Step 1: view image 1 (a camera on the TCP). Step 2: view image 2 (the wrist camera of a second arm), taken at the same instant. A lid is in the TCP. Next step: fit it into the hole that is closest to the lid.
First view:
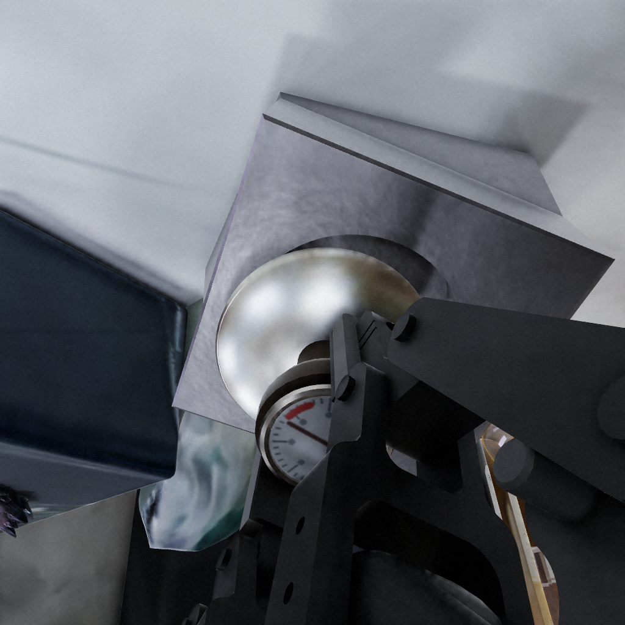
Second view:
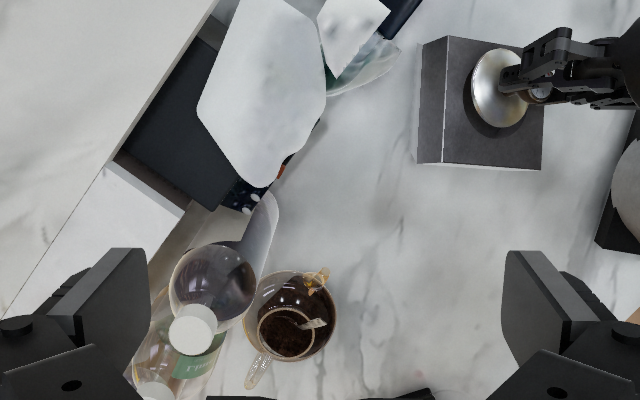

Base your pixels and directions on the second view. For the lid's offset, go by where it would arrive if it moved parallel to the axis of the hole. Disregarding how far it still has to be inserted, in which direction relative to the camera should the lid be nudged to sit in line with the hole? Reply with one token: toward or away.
away
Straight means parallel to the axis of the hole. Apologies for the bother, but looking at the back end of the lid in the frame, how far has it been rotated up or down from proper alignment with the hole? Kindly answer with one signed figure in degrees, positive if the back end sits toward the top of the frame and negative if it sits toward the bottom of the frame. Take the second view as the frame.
-2°
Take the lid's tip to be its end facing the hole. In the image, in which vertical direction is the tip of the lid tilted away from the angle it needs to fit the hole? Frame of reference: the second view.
Up
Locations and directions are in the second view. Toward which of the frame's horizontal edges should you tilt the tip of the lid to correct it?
Toward the bottom edge
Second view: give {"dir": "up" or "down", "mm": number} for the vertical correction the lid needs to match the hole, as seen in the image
{"dir": "down", "mm": 8}
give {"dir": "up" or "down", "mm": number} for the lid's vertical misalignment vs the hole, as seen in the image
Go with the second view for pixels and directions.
{"dir": "up", "mm": 8}
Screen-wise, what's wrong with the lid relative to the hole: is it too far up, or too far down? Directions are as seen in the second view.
It's too far up on the screen.
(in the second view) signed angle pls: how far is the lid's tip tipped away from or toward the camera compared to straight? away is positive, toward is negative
-5°
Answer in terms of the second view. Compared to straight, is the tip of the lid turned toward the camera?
Yes
